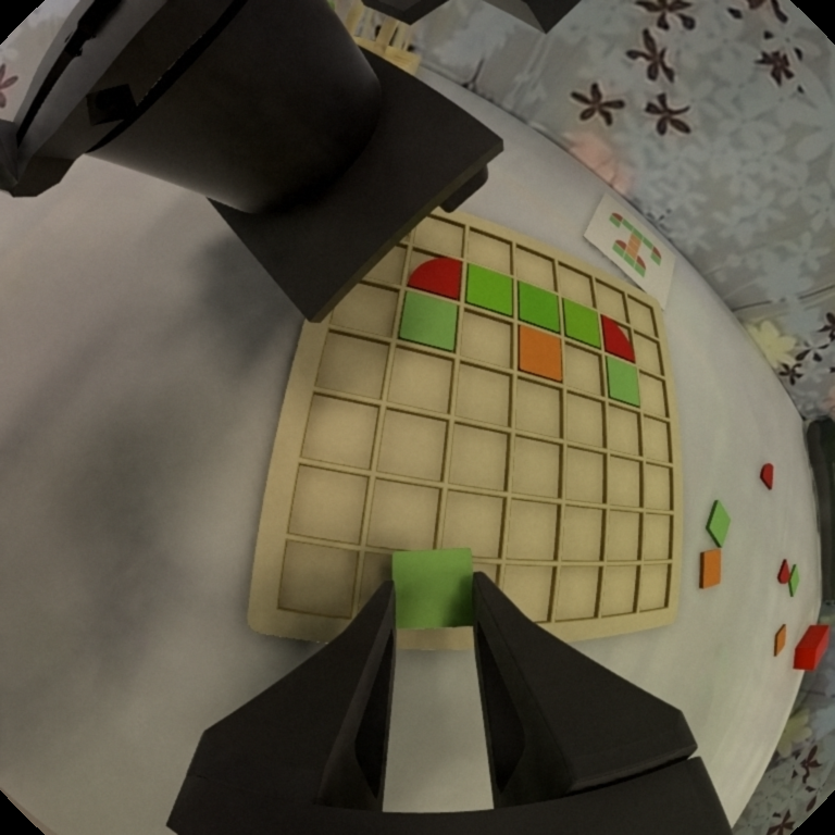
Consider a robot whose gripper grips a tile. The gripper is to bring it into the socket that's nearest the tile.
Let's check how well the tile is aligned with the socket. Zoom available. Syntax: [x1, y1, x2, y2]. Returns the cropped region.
[320, 460, 530, 670]
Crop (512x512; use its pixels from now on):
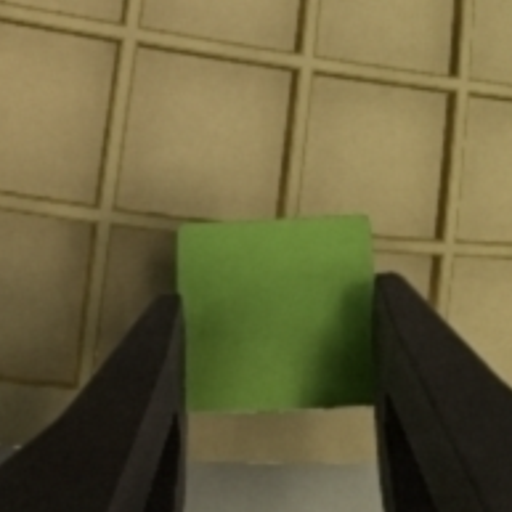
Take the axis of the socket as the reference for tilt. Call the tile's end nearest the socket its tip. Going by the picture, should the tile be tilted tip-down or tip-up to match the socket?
tip-up
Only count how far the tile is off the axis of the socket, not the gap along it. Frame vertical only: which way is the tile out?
Toward the top
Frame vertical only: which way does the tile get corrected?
Toward the bottom
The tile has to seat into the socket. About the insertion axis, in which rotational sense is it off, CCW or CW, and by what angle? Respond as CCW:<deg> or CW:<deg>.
CCW:7
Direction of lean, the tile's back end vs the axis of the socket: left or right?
Left
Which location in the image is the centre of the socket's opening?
[188, 317]
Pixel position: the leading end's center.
[277, 317]
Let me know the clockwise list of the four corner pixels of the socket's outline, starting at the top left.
[113, 225], [279, 244], [260, 400], [92, 389]
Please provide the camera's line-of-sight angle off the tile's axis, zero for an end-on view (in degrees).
8 deg
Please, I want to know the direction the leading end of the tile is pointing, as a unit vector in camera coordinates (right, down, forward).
[0.10, 0.54, 0.83]
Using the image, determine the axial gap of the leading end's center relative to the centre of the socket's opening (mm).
27 mm
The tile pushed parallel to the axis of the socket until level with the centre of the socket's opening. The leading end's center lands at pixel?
[221, 290]
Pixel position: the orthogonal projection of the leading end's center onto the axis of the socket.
[238, 350]
